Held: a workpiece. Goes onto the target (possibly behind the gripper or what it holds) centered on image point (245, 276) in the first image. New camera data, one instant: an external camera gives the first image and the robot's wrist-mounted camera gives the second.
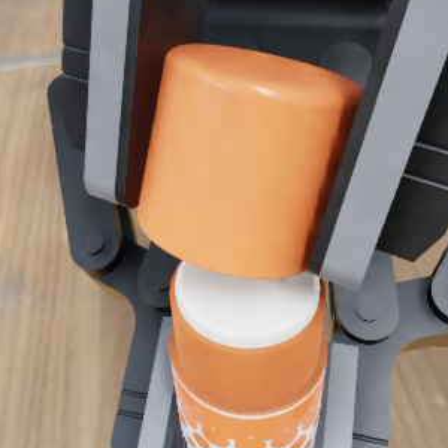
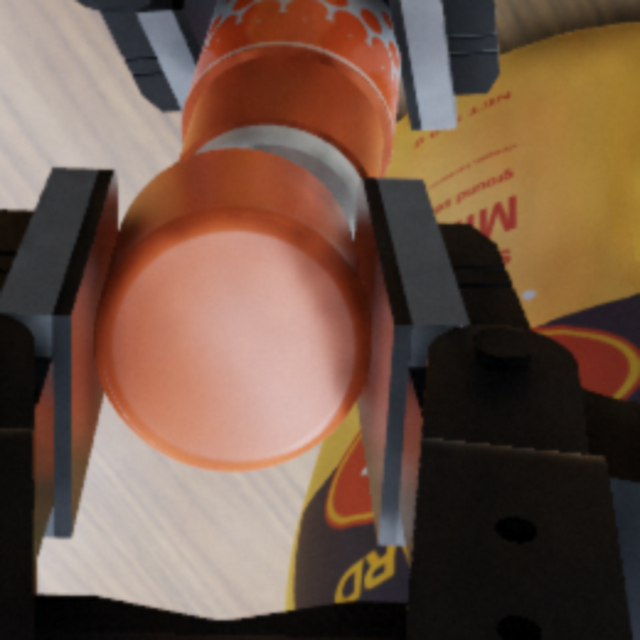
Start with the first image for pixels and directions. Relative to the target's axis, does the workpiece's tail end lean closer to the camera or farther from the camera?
farther
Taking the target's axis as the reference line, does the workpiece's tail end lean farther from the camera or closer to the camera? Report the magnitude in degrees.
farther, 17.0°
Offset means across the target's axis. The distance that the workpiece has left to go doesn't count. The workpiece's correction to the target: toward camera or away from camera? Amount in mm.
Toward camera, 1.0 mm.
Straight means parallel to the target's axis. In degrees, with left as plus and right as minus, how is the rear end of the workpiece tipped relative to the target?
-14.6°
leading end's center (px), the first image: [227, 228]
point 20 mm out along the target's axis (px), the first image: [243, 176]
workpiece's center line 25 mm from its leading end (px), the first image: [268, 63]
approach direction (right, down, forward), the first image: [0.08, 0.79, 0.61]
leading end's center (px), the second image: [235, 264]
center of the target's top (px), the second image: [269, 216]
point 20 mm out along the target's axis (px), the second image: [244, 330]
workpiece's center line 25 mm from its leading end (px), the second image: [233, 348]
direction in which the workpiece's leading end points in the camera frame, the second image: [-0.03, -0.19, 0.98]
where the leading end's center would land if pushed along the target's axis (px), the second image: [247, 214]
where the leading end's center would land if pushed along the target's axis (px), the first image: [229, 272]
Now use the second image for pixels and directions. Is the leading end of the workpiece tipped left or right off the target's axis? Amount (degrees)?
left, 4.2°
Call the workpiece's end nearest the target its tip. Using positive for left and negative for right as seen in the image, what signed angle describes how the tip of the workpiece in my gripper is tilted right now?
4.2°
